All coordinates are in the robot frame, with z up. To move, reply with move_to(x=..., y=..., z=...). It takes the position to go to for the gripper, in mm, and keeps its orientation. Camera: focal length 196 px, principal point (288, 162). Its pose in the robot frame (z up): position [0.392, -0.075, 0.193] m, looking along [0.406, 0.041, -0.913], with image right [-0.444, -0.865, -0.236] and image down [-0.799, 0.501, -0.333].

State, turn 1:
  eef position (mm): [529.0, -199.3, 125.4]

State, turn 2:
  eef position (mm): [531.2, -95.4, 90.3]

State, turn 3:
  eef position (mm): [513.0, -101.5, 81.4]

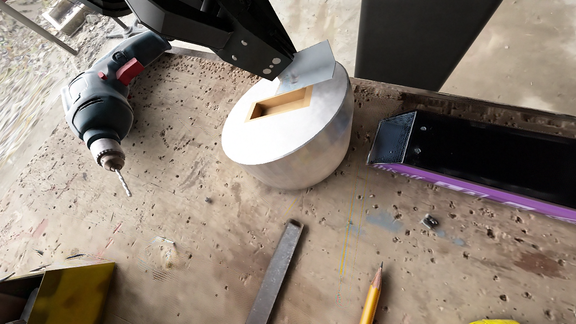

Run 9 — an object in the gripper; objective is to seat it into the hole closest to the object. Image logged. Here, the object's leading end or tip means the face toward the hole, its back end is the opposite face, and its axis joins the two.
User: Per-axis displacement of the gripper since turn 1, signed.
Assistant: [-16.0, 97.8, -44.0]
